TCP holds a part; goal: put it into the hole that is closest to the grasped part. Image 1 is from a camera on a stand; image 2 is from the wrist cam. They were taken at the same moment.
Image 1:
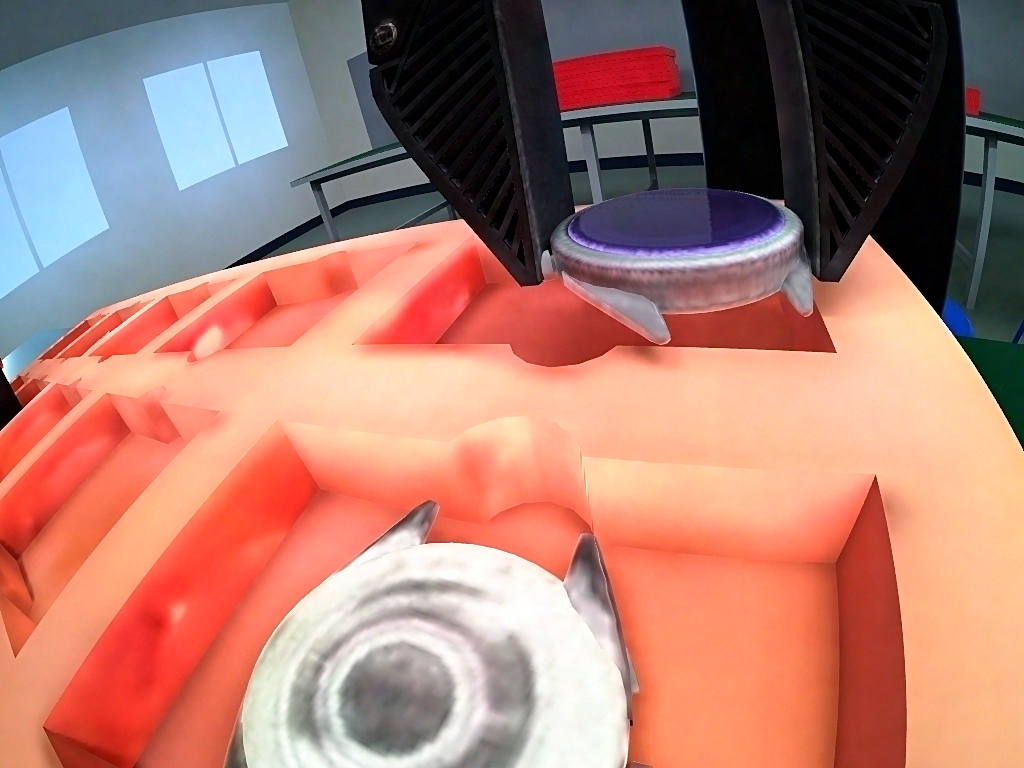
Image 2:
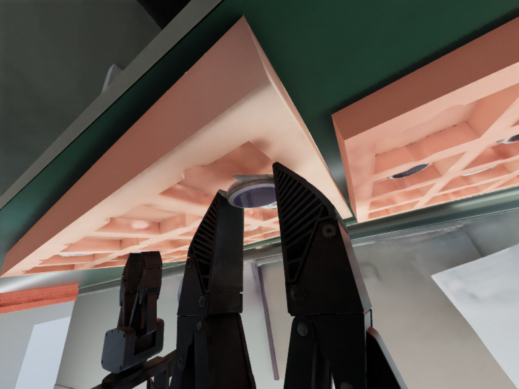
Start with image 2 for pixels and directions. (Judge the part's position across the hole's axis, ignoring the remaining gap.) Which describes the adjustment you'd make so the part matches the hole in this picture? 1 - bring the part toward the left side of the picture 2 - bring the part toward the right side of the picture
1

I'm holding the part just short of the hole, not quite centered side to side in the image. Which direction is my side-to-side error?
Rightward.

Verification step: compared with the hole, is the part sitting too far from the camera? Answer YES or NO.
NO
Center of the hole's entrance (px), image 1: (592, 267)
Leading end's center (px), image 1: (679, 270)
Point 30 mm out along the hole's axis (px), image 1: (565, 116)
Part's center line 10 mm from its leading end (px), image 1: (675, 214)
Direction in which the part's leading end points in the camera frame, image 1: [0.22, 0.80, 0.55]
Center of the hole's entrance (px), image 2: (228, 187)
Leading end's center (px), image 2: (256, 185)
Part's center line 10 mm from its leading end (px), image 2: (258, 198)
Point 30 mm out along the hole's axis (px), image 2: (232, 228)
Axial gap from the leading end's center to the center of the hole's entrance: 2.6 mm
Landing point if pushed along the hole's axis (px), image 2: (255, 182)
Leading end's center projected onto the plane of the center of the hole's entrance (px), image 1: (680, 284)
